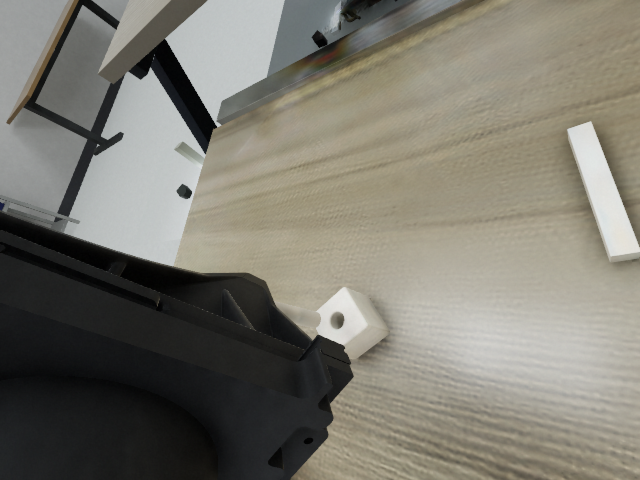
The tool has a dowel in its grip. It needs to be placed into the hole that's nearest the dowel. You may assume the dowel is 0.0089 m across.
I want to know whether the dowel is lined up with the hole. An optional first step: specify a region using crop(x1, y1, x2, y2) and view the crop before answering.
crop(260, 270, 370, 380)
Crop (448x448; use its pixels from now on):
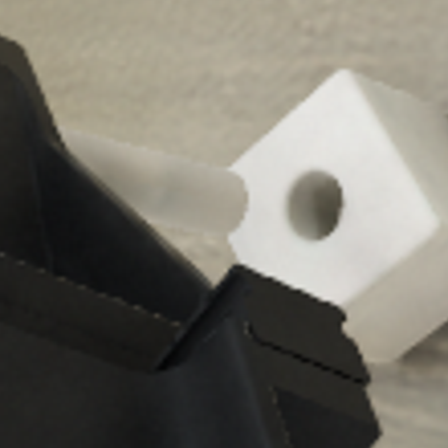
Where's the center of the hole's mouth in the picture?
(311, 204)
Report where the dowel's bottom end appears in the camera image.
(226, 204)
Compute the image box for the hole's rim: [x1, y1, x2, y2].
[282, 168, 342, 241]
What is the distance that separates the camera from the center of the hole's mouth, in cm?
20.3 cm
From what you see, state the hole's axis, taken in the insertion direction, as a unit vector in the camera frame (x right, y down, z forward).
[0.60, 0.33, 0.73]
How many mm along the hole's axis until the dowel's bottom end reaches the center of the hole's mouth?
15.5 mm
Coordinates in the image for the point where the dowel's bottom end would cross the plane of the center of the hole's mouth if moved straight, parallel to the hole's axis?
(292, 221)
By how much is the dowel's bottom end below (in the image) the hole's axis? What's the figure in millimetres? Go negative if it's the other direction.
2.9
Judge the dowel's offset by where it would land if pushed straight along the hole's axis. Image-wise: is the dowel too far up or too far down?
Too far down
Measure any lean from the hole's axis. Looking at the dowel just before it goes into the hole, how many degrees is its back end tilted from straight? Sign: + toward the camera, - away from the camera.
-8°
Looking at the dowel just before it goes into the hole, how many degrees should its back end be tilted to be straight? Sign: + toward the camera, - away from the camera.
+8°
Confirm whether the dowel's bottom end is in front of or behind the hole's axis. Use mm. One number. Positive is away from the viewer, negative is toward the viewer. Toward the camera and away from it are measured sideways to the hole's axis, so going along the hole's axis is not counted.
2.6
